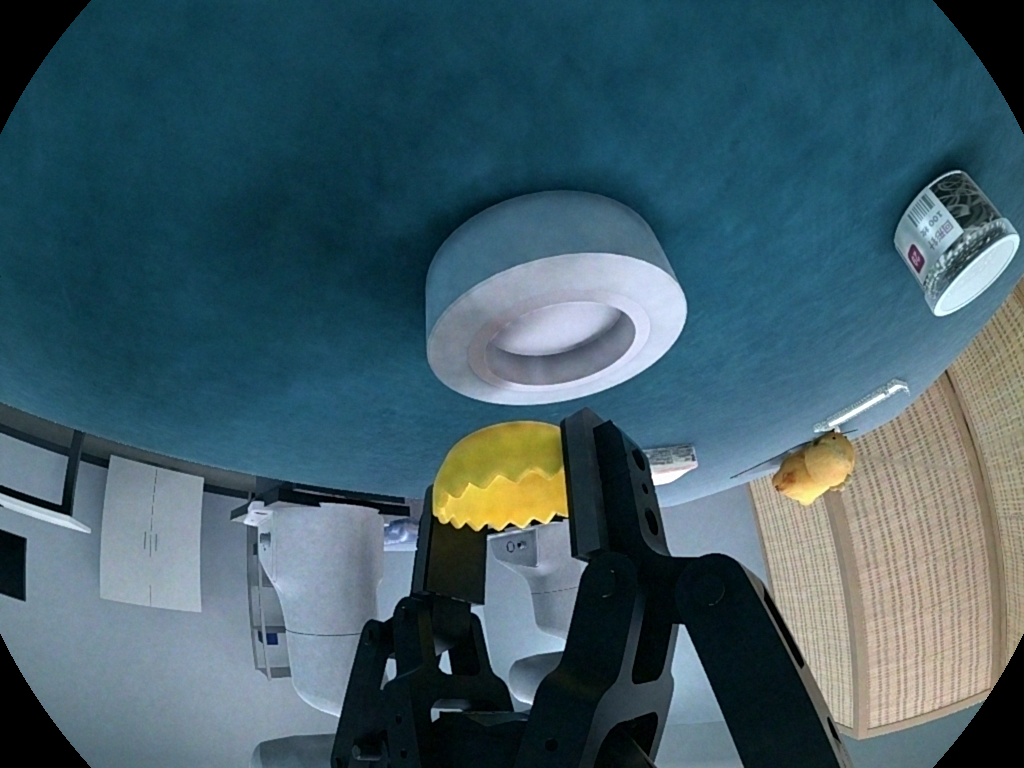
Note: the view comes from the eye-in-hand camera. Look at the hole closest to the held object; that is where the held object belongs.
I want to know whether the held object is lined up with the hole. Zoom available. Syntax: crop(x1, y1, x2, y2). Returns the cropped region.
crop(310, 220, 700, 610)
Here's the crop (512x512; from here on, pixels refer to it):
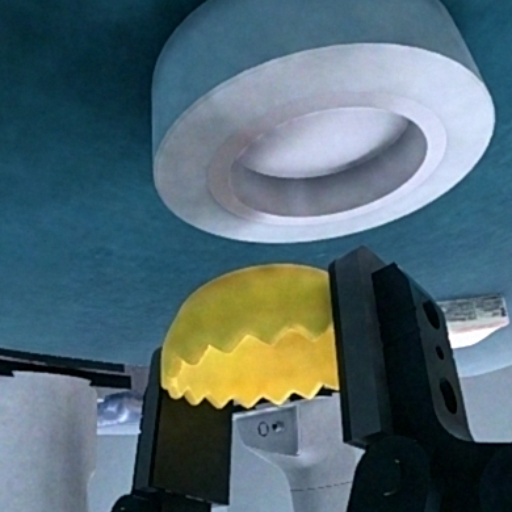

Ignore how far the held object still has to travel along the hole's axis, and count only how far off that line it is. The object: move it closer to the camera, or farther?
Closer

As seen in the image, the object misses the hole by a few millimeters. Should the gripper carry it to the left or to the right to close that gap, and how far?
To the right, 20 mm

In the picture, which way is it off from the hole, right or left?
left

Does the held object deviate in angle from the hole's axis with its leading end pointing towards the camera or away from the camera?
away

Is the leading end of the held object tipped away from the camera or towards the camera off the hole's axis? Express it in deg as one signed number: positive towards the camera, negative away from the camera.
-8
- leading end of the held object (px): (262, 293)
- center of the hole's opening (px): (330, 170)
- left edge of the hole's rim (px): (230, 189)
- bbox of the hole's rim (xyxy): [228, 107, 427, 217]
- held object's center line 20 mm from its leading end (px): (275, 377)
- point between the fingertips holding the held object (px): (273, 337)
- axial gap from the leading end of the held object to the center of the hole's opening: 23 mm
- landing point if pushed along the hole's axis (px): (249, 202)
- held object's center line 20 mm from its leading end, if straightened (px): (275, 380)
